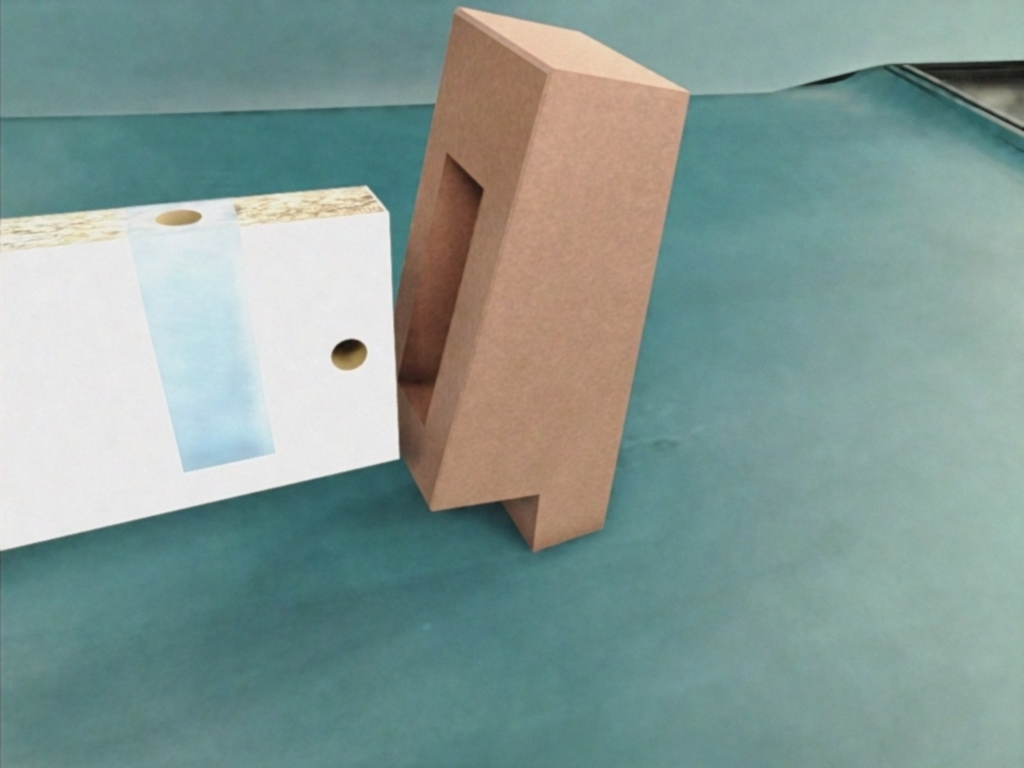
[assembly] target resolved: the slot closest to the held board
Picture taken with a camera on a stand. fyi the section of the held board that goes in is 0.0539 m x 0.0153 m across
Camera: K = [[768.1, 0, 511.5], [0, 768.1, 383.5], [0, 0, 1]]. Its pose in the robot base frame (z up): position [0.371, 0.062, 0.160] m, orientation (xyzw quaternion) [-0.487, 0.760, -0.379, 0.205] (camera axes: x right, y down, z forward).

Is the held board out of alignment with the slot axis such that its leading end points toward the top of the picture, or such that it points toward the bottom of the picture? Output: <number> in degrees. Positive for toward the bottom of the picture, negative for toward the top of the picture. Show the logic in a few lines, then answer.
Leading end at [383, 329]
50 mm back along its center line: [109, 374]
If it were straight, that would be at [102, 337]
The difference has a component of 39.3 px toward the bottom of the picture
At about 5.81 px/mm, that's 39.3 / 5.81 = 6.8 mm
Its rear end leans asin(6.8 / 50) = 8° that way, so its leading end points toward the top of the picture
=> -8

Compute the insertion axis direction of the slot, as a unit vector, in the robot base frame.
[0.00, -0.98, -0.22]

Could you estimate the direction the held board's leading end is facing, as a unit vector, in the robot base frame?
[-0.04, -1.00, -0.04]

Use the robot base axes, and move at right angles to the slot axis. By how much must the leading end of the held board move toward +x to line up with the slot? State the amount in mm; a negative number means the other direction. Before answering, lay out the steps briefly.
Move toward the bottom of the picture ≈ -6.5 mm, along [-0.52, 0.19, -0.83]
Move further from the camera ≈ 2.9 mm, along [0.85, 0.12, -0.51]
x: -6.5 × -0.52 + 2.9 × 0.85 = 5.8 mm
=> 5.8

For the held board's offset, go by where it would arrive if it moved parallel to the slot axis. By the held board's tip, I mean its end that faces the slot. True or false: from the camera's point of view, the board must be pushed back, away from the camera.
True

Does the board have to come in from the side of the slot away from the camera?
No

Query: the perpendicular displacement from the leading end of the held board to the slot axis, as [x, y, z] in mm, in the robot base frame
[5.8, -0.9, 3.9]

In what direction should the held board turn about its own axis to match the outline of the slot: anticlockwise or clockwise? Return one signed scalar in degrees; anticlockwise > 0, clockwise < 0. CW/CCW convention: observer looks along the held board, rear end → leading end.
-7

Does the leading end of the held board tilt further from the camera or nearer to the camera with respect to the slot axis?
nearer

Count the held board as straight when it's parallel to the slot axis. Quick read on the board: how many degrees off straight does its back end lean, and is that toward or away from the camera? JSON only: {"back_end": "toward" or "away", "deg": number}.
{"back_end": "away", "deg": 8}
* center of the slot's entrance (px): [435, 297]
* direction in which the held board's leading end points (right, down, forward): [0.91, -0.19, 0.37]
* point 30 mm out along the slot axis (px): [292, 297]
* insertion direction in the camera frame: [0.86, -0.06, 0.51]

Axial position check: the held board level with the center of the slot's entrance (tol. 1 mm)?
no
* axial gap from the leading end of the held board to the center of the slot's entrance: 12.8 mm
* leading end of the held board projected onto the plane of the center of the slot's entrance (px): [441, 327]
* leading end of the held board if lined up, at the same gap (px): [377, 297]
